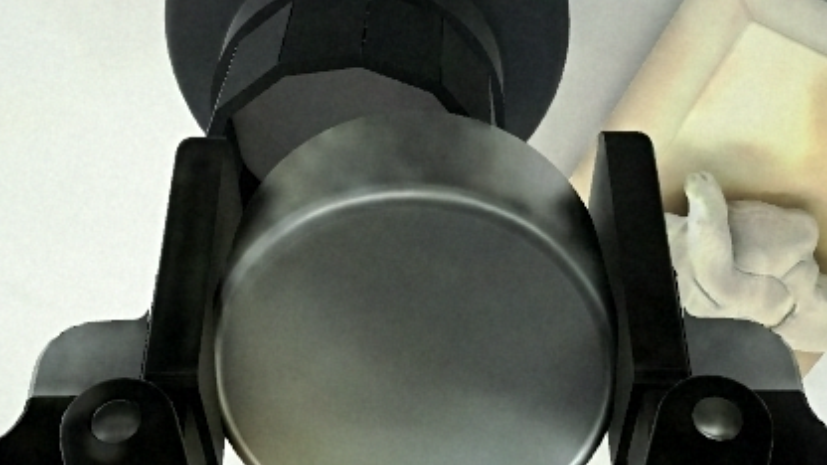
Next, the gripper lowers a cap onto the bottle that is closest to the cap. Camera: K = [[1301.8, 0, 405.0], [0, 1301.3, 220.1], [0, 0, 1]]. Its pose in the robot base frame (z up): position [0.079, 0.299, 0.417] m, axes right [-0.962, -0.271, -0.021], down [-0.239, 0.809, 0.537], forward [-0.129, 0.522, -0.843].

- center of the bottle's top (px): (347, 194)
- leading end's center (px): (416, 285)
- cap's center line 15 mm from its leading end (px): (412, 341)
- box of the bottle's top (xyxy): [194, 55, 501, 317]
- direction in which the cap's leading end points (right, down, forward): [0.04, -0.41, 0.91]
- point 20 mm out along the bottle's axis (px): (338, 274)
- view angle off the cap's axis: 27°
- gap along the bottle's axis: 15 mm
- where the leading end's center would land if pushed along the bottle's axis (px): (417, 223)
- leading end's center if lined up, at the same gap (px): (340, 255)
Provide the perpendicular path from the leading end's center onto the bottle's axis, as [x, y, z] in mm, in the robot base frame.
[10.9, -1.8, 0.0]
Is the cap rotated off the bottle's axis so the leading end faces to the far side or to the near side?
far side
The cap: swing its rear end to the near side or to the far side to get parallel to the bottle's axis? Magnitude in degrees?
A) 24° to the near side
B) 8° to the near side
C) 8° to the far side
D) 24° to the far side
C
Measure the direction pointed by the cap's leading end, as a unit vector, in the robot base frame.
[-0.05, 0.13, -0.99]
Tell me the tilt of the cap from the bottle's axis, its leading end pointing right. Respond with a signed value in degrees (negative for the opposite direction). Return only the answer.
1
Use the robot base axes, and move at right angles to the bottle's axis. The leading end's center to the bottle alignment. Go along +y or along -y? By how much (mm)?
2 mm -y
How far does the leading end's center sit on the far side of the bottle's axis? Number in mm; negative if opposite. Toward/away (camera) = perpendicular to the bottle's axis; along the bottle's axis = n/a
4
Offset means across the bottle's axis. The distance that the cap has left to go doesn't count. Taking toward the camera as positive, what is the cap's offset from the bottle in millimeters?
-4 mm
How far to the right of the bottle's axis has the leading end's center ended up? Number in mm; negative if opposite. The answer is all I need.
10
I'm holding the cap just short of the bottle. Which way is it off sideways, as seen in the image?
Right.
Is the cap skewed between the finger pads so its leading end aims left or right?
right
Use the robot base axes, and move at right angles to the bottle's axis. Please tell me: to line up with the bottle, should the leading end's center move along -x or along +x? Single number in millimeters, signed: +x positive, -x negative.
11
